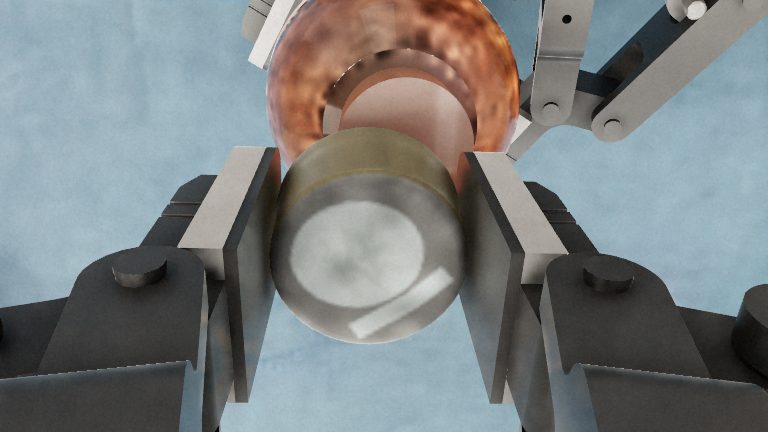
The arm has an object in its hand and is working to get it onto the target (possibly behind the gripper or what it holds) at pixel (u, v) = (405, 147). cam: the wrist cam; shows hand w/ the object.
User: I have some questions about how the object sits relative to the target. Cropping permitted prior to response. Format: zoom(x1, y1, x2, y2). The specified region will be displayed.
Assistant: zoom(180, 70, 520, 410)
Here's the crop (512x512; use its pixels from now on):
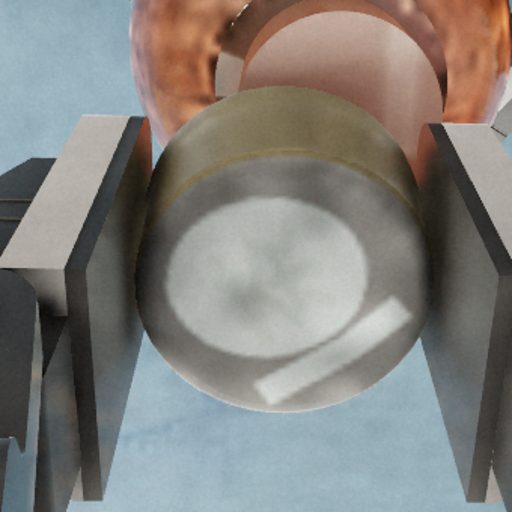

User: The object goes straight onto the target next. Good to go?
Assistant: No. Swing the object's back end 6° toward the viewer, pivoting on its leading end. Move the object 8 mm to the right and 8 mm toward the viewer. Then push it straight on.

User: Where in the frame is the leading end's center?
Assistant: (283, 216)

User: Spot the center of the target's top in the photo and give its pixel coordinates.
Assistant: (339, 116)

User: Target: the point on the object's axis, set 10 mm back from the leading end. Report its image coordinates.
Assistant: (284, 257)

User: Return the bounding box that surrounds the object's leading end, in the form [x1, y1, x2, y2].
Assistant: [146, 85, 417, 331]

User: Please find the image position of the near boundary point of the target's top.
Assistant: (325, 10)

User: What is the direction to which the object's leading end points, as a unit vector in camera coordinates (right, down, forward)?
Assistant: [-0.04, -0.43, 0.90]

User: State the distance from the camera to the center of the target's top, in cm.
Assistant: 11.4 cm

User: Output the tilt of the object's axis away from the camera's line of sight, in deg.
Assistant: 25°

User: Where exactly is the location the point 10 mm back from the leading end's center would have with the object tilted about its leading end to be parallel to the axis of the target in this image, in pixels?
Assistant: (283, 247)

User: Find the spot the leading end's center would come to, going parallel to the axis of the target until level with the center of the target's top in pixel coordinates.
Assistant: (282, 189)
